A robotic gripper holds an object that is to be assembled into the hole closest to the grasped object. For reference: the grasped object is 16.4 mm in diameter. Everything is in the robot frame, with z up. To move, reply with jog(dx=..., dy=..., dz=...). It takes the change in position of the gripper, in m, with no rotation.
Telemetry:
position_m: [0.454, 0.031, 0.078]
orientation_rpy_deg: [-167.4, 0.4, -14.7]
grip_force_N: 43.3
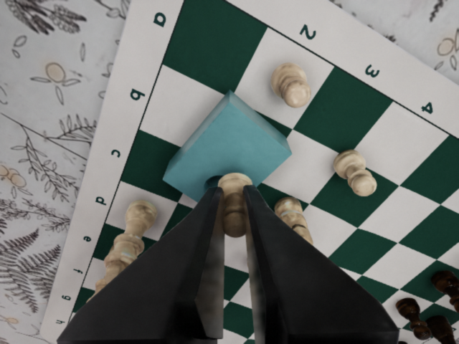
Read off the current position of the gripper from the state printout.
[0.454, 0.031, 0.078]
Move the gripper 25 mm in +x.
jog(dx=0.025, dy=0.000, dz=0.000)
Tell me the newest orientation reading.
[-167.4, 0.4, -14.7]
